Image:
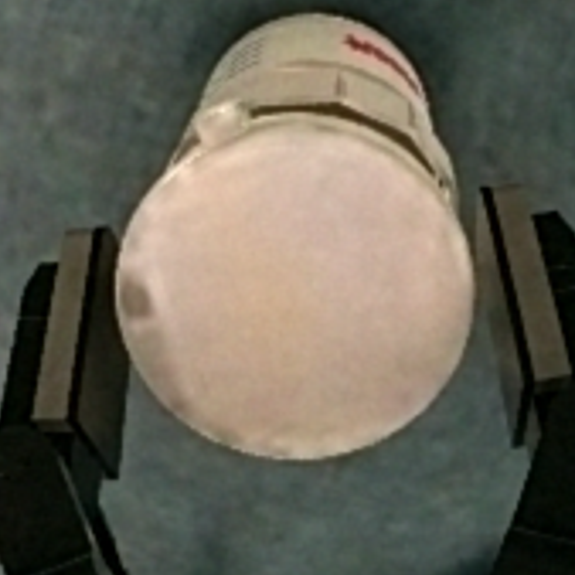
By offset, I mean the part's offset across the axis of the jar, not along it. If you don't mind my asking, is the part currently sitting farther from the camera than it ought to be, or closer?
farther
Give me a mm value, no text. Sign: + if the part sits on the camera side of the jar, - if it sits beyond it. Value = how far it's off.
-2.5
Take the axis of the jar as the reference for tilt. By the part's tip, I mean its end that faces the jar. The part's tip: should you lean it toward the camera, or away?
toward
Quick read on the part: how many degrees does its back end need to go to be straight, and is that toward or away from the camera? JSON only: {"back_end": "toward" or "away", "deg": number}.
{"back_end": "away", "deg": 18}
